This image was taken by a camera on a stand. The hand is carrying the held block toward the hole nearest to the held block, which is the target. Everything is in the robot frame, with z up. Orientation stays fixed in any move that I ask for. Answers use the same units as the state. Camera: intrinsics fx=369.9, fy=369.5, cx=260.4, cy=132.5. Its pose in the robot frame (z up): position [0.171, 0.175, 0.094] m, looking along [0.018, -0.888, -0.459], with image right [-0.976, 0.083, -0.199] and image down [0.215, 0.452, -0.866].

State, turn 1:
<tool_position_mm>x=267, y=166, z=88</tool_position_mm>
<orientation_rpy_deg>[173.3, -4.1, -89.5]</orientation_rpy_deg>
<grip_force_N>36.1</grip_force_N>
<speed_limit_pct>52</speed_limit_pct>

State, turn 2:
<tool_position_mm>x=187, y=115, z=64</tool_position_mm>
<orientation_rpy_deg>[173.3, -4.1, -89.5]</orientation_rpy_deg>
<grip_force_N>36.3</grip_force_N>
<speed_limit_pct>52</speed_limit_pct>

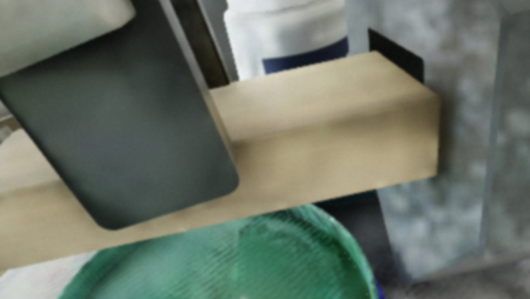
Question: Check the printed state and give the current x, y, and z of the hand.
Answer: x=187, y=115, z=64
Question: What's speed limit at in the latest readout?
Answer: 52%
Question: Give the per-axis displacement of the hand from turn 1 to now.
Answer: x=-80, y=-51, z=-24
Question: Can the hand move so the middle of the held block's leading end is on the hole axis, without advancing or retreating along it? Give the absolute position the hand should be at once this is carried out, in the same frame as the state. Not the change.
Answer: x=187, y=106, z=66
